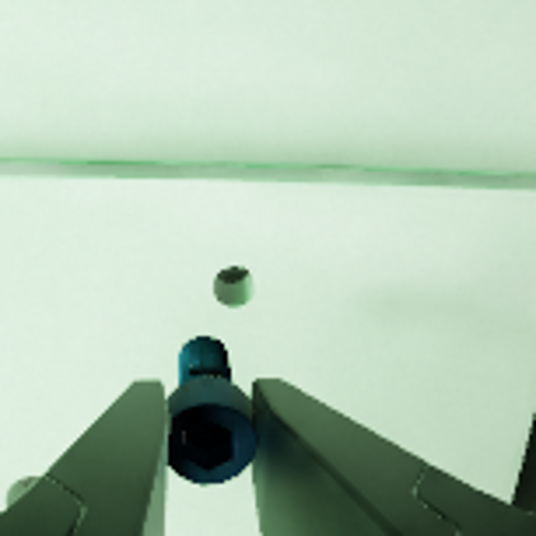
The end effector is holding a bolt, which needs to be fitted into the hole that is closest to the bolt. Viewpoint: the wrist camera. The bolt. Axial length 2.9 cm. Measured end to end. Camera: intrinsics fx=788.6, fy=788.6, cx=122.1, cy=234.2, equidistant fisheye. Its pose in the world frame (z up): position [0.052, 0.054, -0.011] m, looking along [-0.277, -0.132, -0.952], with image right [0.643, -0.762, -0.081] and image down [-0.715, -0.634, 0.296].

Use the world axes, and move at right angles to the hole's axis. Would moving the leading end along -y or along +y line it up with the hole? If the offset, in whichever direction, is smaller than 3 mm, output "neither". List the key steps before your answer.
Move right ≈ 6.9 mm, along [0.74, -0.68, 0.00]
Move to the far side ≈ 3.2 mm, along [-0.68, -0.74, 0.00]
y: 6.9 × -0.68 + 3.2 × -0.74 = -7.1 mm
Answer: -y

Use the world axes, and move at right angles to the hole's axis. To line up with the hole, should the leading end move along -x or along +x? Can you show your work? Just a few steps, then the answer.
Move right ≈ 6.9 mm, along [0.74, -0.68, 0.00]
Move to the far side ≈ 3.2 mm, along [-0.68, -0.74, 0.00]
x: 6.9 × 0.74 + 3.2 × -0.68 = 2.9 mm
Answer: +x

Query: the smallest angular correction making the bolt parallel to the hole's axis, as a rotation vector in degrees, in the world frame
[0, -1, 0]

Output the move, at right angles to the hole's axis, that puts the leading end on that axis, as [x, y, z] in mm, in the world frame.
[2.9, -7.0, 0.0]

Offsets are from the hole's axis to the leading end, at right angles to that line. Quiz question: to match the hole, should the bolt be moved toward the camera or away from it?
Away from it

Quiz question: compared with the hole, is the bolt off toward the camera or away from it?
Toward it

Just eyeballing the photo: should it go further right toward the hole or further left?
It should go further right.

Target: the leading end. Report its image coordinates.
(203, 356)

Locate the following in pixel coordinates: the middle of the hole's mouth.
(234, 287)

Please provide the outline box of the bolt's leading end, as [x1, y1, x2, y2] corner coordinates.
[177, 333, 228, 379]

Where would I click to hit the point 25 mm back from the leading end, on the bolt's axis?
(206, 435)

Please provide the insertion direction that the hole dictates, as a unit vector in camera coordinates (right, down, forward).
[0.08, -0.30, 0.95]

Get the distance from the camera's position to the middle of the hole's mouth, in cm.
16.5 cm

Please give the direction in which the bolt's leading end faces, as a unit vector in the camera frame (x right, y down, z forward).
[0.07, -0.28, 0.96]

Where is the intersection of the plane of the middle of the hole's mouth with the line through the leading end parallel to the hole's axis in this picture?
(200, 276)
